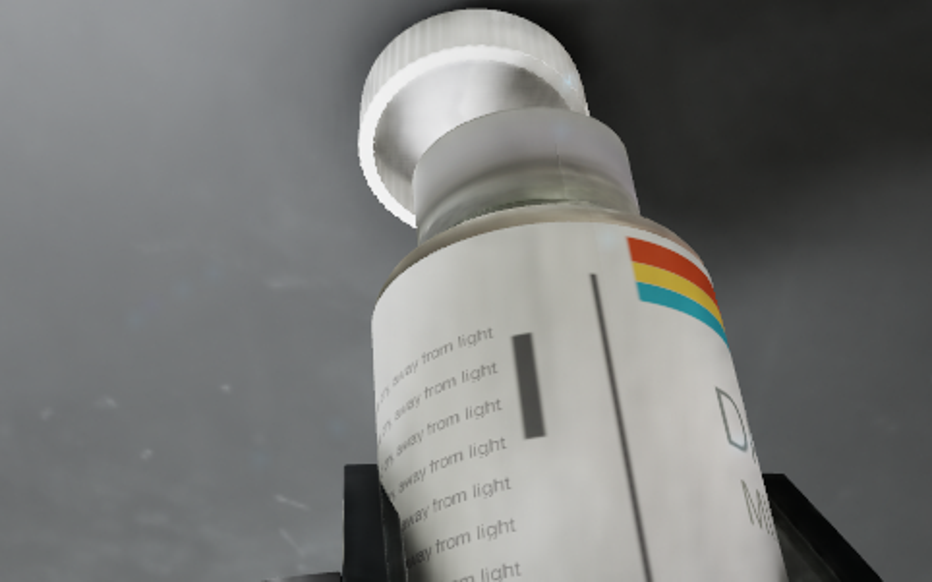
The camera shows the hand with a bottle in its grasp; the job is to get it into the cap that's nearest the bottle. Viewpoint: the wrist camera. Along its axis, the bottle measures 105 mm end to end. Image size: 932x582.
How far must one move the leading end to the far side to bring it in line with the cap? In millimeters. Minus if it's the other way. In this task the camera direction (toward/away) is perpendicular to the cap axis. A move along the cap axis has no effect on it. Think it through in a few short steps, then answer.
Leading end at (519, 177), cap at (474, 149)
Gap along the axis ≈ 10.3 mm
Pushed straight in, it lands at (515, 143)
Its miss has a component of 1.7 px to the near side
Scale that way ≈ 4.9 px/mm
Offset = 1.7 / 4.9 = 0.3 mm
Answer: 0.3
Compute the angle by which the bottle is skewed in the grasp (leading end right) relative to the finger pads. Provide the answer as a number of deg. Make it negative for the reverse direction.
-2
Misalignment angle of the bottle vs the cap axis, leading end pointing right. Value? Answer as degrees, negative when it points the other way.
-1
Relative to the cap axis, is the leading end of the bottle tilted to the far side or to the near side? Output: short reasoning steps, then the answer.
If it were straight, the bottle would be seen about 35° from end-on
It's seen about 53° from end-on
Its rear end leans 53 - 35 = 18° to the far side, so its leading end points to the near side
Answer: near side
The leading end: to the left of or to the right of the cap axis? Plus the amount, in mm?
7.0 mm right
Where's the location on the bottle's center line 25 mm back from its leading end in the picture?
(538, 309)
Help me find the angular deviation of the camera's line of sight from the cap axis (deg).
33
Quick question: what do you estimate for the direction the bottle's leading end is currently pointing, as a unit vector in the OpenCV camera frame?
[-0.02, -0.80, 0.60]
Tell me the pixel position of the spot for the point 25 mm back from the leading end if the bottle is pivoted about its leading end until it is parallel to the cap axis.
(532, 275)
